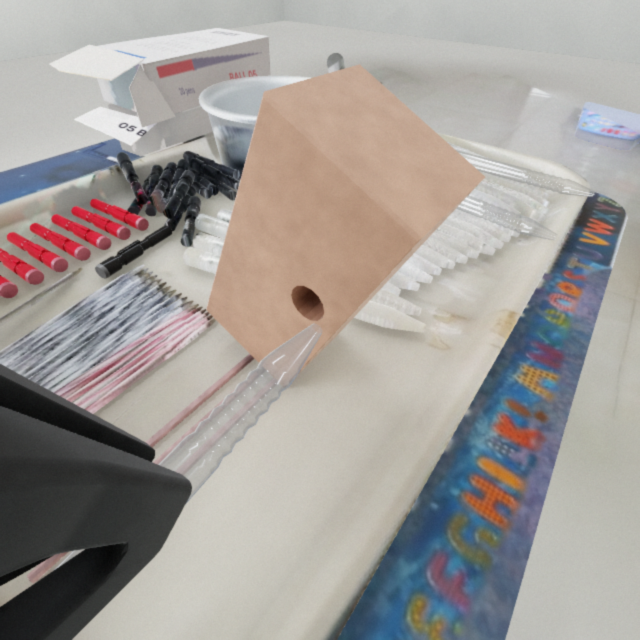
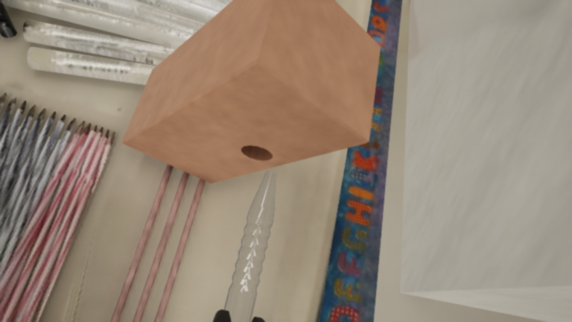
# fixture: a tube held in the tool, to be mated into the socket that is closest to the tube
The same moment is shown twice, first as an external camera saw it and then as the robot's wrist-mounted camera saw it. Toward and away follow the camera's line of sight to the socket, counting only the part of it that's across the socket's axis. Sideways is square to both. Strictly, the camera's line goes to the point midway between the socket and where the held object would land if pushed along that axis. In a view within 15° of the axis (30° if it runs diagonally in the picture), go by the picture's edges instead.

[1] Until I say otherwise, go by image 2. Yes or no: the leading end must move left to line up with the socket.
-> yes
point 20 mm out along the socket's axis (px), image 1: (258,344)
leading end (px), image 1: (317,328)
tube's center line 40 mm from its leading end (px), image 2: (244,285)
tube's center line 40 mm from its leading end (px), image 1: (208,444)
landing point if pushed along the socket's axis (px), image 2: (274,160)
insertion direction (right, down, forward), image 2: [0.20, -0.89, 0.40]
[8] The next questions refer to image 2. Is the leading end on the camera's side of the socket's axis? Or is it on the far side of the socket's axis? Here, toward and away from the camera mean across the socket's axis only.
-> far side
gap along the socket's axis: 0.48 cm
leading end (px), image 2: (271,172)
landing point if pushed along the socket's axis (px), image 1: (327,318)
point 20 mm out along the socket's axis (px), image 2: (243,205)
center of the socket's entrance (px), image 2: (256,153)
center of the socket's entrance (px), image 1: (307,303)
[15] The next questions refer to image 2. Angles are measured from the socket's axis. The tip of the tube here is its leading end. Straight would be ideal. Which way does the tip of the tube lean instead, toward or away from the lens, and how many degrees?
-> Toward the lens, 5°
